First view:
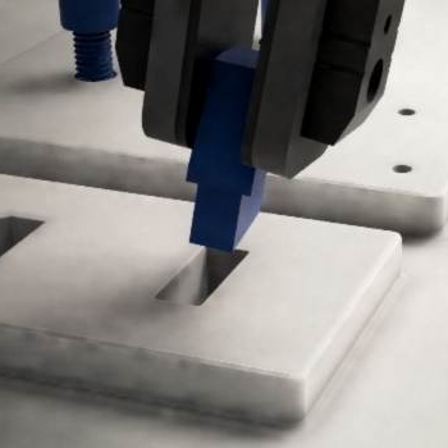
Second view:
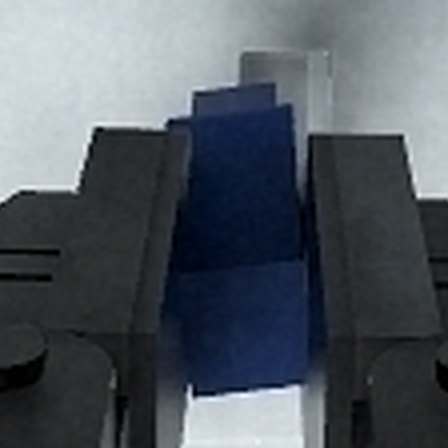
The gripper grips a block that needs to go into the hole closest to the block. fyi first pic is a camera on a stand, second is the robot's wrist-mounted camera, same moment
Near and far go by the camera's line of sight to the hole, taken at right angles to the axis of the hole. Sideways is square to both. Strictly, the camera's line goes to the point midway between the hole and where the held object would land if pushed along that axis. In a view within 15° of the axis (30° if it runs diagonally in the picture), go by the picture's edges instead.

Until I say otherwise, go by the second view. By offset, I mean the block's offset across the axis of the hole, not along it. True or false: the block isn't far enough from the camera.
True

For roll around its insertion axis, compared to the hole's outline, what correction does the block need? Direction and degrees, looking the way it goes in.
Clockwise 9°

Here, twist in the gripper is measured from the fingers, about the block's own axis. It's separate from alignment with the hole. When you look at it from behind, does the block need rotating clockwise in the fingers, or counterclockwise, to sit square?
clockwise

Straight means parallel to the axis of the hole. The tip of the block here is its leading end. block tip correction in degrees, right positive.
-11

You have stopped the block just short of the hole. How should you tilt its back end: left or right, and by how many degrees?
Right, 11°

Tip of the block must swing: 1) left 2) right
1

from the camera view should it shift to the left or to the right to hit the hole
to the right

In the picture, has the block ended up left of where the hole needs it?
Yes
